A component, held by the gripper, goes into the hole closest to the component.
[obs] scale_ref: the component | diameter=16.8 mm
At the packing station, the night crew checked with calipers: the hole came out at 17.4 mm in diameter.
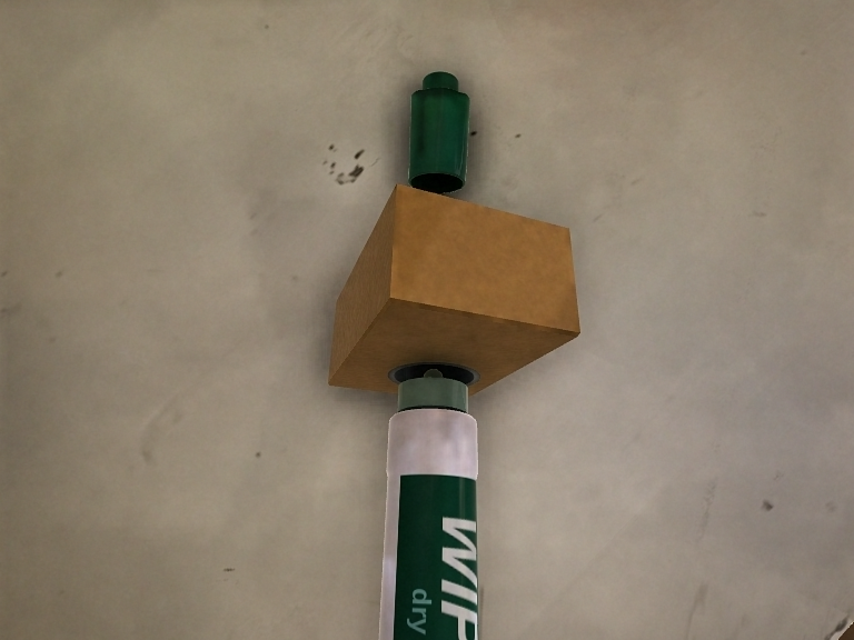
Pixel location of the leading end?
(433, 369)
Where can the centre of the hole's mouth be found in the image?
(433, 377)
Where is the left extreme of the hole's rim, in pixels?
(394, 376)
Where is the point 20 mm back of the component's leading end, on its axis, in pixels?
(431, 472)
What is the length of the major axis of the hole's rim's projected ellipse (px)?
80
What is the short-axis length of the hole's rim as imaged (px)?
24
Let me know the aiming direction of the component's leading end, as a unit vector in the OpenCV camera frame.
[0.02, -0.91, 0.42]
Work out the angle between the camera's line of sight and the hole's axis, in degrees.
73
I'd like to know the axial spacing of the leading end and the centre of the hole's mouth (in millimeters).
1.3
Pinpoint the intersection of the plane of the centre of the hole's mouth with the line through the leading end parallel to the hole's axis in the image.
(433, 363)
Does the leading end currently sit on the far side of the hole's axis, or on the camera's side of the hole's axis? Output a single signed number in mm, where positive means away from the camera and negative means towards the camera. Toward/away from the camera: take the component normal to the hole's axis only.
-9.3
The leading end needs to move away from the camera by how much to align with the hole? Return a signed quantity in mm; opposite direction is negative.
9.3
